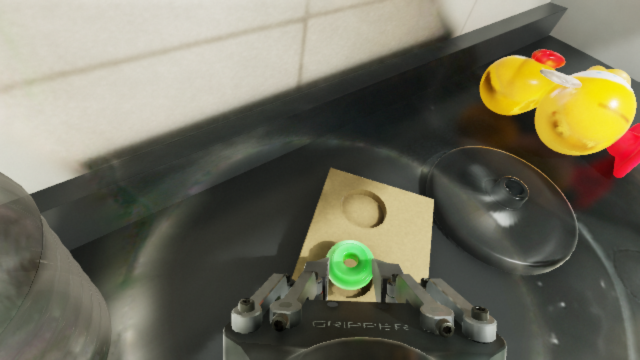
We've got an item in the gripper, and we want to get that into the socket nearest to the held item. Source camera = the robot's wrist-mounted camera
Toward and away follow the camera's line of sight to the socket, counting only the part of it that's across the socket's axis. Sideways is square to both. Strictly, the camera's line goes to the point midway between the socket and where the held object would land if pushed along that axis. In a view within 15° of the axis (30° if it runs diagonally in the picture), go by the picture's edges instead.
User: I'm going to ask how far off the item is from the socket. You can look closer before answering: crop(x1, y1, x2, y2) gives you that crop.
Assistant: crop(280, 240, 380, 340)
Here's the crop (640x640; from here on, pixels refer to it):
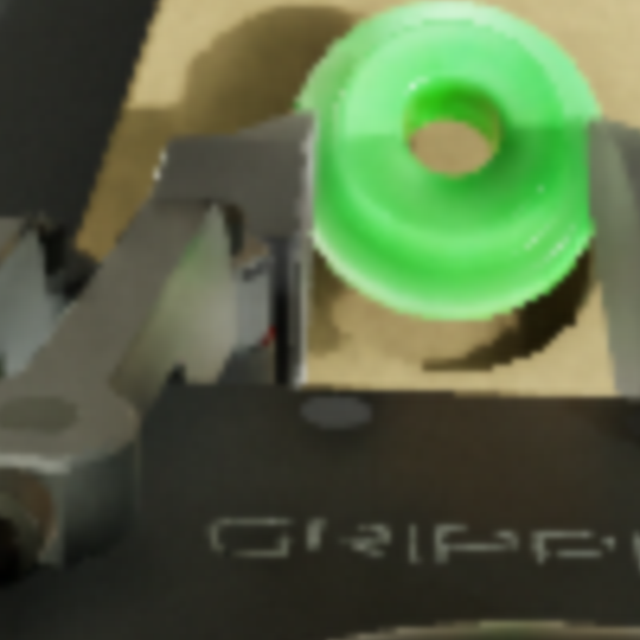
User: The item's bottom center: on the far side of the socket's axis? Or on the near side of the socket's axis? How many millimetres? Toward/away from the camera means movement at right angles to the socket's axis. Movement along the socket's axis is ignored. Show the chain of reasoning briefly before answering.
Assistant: Bottom at [447, 165], socket at [439, 199]
Gap along the axis ≈ 13.1 mm
Pushed straight in, it lands at [422, 216]
Its miss has a component of 23.4 px to the near side
Scale that way ≈ 8.18 px/mm
Offset = 23.4 / 8.18 = 2.9 mm
Final answer: 2.9 mm to the near side
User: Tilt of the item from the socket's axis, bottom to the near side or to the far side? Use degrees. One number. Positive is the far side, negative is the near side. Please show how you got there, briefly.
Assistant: Bottom at [447, 165]
10 mm back along its center line: [450, 133]
If it were straight, that would be at [467, 122]
The difference has a component of 16.7 px to the near side
At about 8.63 px/mm, that's 16.7 / 8.63 = 1.9 mm
Its upper end leans asin(1.9 / 10) = 11° that way, so its bottom points to the far side
Final answer: 11
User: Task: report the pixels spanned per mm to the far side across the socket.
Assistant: 8.1
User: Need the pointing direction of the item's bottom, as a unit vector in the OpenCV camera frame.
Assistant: [0.04, 0.53, 0.85]
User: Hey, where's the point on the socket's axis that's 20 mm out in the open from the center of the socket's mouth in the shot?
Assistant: [479, 118]
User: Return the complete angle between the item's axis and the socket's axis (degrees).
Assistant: 13
